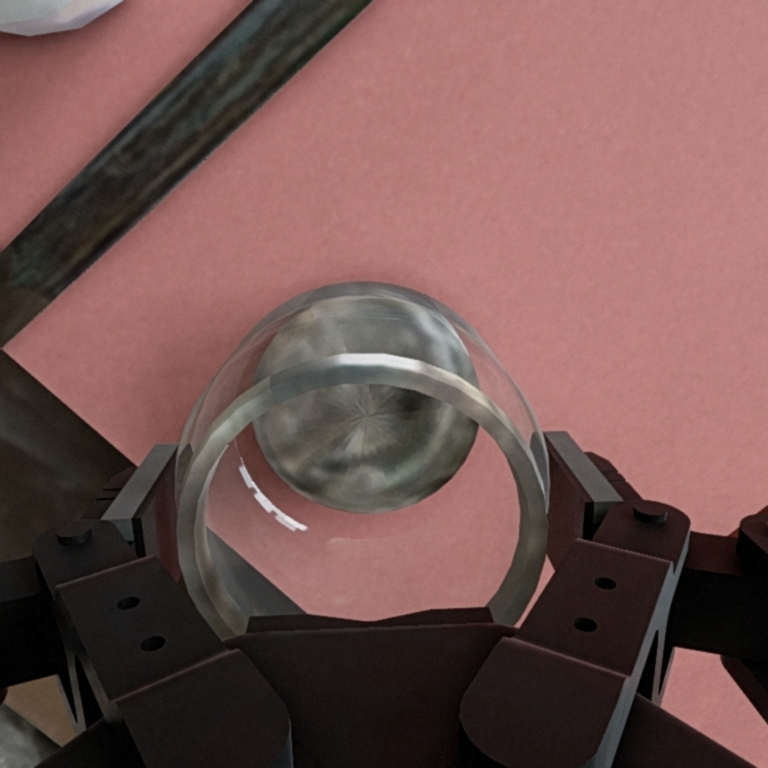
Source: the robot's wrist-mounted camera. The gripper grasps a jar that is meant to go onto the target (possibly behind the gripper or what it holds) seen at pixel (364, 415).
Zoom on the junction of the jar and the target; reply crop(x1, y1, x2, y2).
crop(150, 170, 570, 590)
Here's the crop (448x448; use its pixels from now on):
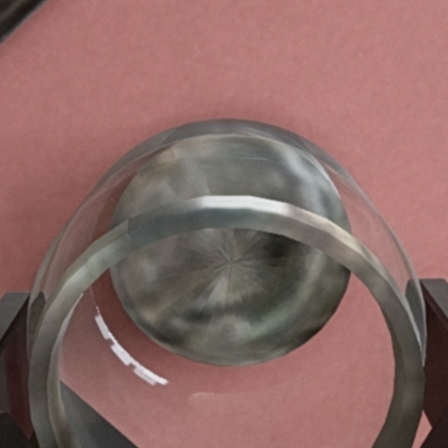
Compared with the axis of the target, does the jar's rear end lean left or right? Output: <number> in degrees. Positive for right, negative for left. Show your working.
Leading end at [228, 270]
50 mm back along its center line: [227, 363]
If it were straight, that would be at [220, 364]
The difference has a component of 7.1 px right
At about 5.51 px/mm, that's 7.1 / 5.51 = 1.3 mm
Its rear end leans asin(1.3 / 50) = 1° that way, so its leading end points left
So: +1
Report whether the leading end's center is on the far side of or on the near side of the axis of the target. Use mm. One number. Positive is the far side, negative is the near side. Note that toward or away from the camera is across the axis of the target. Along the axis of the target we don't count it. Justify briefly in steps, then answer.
Leading end at [228, 270], target at [229, 261]
Gap along the axis ≈ 21.0 mm
Pushed straight on, it lands at [230, 244]
Its miss has a component of 17.2 px to the near side
Scale that way ≈ 3.44 px/mm
Offset = 17.2 / 3.44 = 5.0 mm
So: -5.0
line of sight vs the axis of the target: 19 deg
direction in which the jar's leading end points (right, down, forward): [-0.03, -0.28, 0.96]
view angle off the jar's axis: 20 deg
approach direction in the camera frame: [0.00, -0.29, 0.96]
